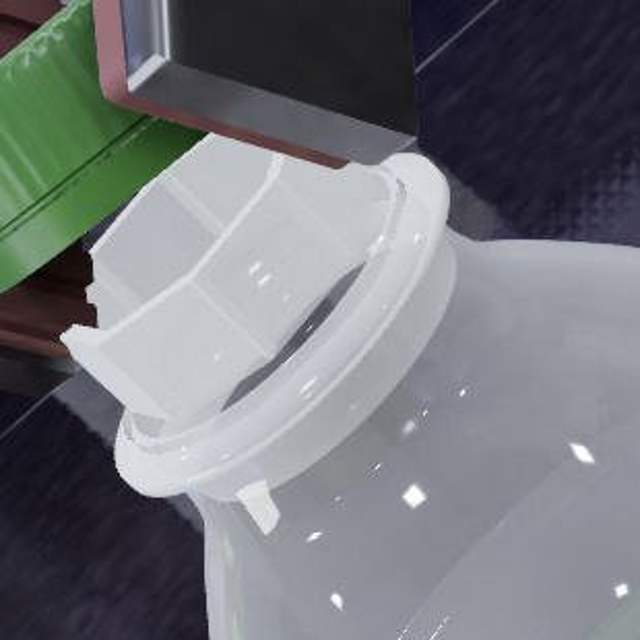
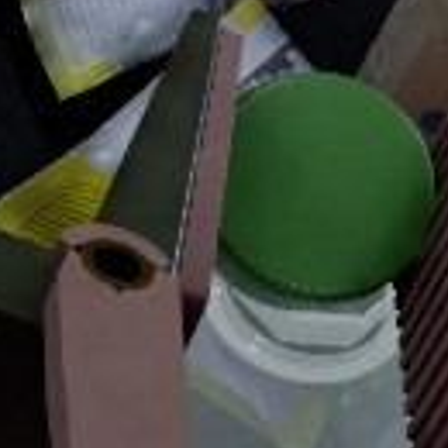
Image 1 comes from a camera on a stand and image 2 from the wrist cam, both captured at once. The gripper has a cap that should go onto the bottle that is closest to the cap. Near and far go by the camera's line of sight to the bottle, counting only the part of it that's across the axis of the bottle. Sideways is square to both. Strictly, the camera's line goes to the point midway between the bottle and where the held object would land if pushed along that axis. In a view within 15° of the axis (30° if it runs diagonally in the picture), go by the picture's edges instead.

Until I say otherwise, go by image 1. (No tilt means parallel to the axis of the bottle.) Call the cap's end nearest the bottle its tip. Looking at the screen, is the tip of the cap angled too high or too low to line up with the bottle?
Too low

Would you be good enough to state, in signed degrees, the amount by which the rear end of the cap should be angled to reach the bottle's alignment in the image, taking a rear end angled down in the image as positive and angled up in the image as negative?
+6.9°

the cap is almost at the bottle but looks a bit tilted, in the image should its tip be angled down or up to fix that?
its tip should be angled up.

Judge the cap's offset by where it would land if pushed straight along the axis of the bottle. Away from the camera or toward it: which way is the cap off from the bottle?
toward

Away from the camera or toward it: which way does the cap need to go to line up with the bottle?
away

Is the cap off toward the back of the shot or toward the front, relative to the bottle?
Toward the front

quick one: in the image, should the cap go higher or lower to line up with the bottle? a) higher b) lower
b

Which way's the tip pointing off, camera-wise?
Toward the camera.
